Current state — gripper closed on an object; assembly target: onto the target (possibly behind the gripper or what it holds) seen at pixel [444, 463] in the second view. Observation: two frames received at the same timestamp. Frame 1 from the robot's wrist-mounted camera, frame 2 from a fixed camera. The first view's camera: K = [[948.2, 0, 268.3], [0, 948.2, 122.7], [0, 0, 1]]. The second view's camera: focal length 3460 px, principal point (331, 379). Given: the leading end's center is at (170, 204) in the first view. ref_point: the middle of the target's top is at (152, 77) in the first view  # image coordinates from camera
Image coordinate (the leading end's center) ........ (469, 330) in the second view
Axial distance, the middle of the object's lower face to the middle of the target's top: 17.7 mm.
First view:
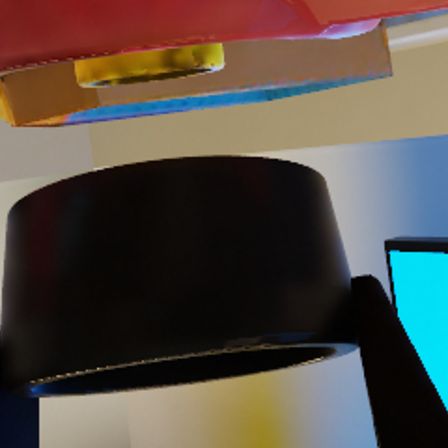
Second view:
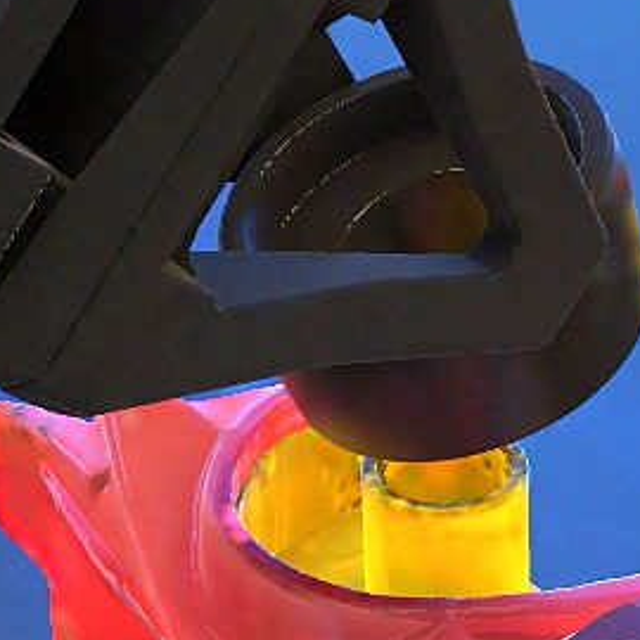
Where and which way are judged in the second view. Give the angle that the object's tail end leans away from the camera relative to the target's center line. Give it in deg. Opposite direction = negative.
-9

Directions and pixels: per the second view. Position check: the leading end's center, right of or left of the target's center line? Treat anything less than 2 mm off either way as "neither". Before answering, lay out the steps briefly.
Leading end at (469, 330), target at (444, 463)
Gap along the axis ≈ 17.7 mm
Pushed straight on, it lands at (470, 456)
Its miss has a component of 26.3 px right
Scale that way ≈ 8.37 px/mm
Offset = 26.3 / 8.37 = 3.1 mm
Answer: Right

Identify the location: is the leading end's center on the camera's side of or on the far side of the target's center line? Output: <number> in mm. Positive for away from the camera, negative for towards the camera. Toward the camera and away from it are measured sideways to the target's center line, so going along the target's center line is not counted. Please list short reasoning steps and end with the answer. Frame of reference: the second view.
The second view: leading end at (469, 330), target at (444, 463)
The first view: leading end at (170, 204), target at (152, 77)
Let g be the gap along the axis, d the offset away from the second view's camera, and s the offset to the right in the second view
s ≈ 3.1 mm
In the second view it looks 15.6 mm out along the axis: 0.83 g + 0.55 d = 15.6
In the first view it looks 0.1 mm across the axis (right is positive): 0.92 d - 0.4 s = 0.1
Solving: g = 17.8 mm, d = 1.5 mm
Answer: 1.5
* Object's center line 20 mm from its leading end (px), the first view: (185, 349)
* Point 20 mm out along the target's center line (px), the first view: (171, 223)
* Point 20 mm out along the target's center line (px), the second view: (441, 320)
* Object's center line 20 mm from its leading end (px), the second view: (418, 202)
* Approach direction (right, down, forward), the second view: [0.03, 0.85, 0.53]
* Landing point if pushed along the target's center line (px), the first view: (153, 79)

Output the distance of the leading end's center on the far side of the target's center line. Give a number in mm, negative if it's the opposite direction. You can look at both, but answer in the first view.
3.5

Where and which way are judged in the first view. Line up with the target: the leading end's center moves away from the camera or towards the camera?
Towards

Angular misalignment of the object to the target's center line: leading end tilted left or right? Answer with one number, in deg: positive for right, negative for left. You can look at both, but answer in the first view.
2

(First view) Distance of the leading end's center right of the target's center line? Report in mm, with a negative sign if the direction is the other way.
0.1

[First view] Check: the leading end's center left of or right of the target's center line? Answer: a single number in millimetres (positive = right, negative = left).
0.1
